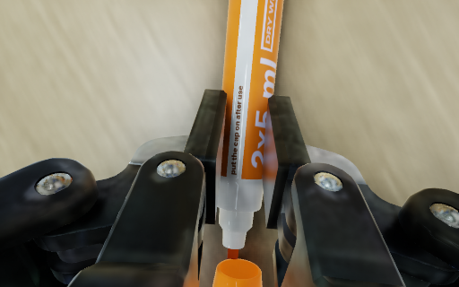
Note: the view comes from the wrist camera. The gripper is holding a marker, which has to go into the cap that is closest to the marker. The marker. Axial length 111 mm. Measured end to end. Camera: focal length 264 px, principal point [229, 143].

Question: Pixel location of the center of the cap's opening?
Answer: [239, 268]

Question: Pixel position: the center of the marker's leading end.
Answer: [231, 261]

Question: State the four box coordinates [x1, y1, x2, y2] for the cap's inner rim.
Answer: [220, 259, 258, 279]

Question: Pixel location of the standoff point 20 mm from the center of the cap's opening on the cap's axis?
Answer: [244, 208]

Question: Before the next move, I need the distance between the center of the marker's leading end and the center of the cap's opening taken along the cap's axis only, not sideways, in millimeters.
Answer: 1.3 mm

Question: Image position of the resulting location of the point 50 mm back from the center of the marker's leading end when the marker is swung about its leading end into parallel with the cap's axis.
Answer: [245, 113]

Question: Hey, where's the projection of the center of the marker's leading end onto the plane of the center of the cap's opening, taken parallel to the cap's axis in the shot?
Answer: [231, 265]

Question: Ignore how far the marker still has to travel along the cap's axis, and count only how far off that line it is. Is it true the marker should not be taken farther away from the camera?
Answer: Yes

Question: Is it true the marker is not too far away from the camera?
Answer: No

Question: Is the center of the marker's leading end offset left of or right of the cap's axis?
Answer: Left

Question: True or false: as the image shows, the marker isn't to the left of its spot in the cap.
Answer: False

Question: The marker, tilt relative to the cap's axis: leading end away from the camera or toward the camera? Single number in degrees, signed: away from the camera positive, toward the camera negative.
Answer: 0

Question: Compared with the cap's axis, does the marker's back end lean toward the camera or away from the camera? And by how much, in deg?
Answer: 0°
